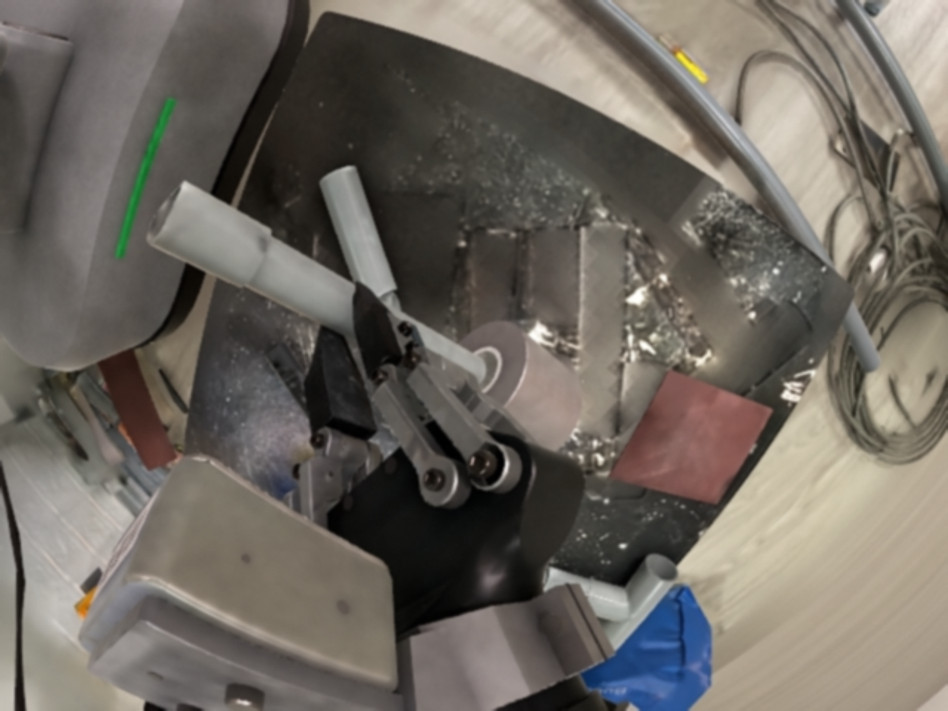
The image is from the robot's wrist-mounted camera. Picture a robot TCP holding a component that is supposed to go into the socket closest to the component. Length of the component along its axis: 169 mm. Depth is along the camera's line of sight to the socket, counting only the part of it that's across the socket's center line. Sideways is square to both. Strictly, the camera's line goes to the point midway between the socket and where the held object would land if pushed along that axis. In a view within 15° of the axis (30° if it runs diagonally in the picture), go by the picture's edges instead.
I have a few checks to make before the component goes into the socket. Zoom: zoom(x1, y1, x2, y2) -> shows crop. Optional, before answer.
zoom(390, 280, 540, 430)
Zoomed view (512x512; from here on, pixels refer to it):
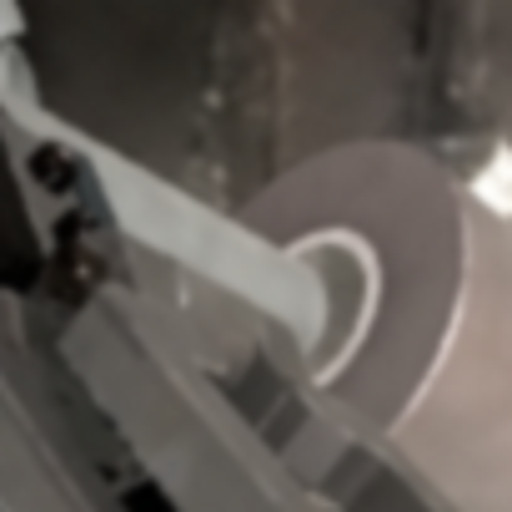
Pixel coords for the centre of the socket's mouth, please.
(299, 317)
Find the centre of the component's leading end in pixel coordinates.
(272, 323)
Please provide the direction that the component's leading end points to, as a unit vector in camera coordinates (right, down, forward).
[0.61, 0.35, 0.72]
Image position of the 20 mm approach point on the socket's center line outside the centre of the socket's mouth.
(212, 258)
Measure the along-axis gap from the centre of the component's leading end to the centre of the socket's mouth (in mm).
3.9 mm
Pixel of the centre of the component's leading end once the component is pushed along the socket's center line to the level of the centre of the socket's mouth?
(288, 334)
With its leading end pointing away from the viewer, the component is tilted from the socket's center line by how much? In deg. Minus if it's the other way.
9
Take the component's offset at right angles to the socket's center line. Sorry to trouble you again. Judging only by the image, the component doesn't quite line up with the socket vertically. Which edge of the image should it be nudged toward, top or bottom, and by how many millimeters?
Top, 3.0 mm
